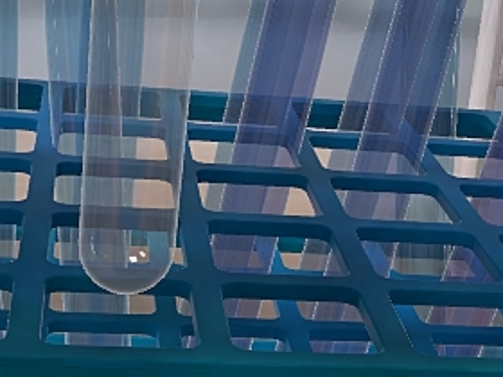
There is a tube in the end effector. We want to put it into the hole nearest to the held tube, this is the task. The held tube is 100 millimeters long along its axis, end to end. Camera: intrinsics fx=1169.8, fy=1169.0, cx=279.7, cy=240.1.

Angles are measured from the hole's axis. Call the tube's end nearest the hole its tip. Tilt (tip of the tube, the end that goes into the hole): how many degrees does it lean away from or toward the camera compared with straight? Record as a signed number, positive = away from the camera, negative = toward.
3°
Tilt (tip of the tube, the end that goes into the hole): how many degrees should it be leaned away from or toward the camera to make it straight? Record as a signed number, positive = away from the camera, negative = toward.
-3°
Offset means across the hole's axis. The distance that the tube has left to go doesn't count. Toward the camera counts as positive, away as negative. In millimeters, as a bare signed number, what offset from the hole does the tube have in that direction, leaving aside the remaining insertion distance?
-2.9
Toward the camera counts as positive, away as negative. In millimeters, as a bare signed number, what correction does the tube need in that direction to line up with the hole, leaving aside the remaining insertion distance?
2.9
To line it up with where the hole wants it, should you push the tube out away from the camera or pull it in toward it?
Pull in
